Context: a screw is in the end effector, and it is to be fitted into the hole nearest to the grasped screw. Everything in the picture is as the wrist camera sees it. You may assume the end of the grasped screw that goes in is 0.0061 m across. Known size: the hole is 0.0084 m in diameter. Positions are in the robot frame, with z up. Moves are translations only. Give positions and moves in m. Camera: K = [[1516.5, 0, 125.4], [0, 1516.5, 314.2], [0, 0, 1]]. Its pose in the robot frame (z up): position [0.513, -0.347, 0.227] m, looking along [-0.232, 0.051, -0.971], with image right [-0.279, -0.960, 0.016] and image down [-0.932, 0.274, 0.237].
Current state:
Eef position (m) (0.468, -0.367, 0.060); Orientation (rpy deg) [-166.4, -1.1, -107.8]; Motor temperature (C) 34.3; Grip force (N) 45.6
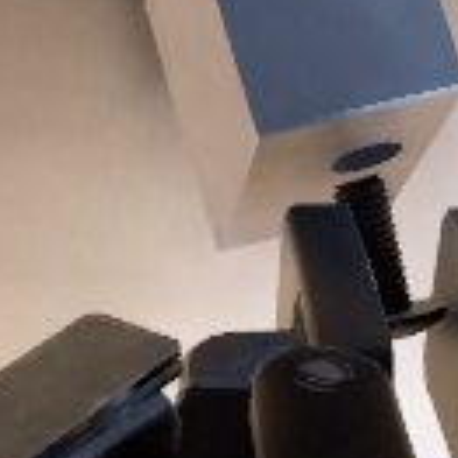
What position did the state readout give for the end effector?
(0.468, -0.367, 0.060)
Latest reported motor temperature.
34.3 C
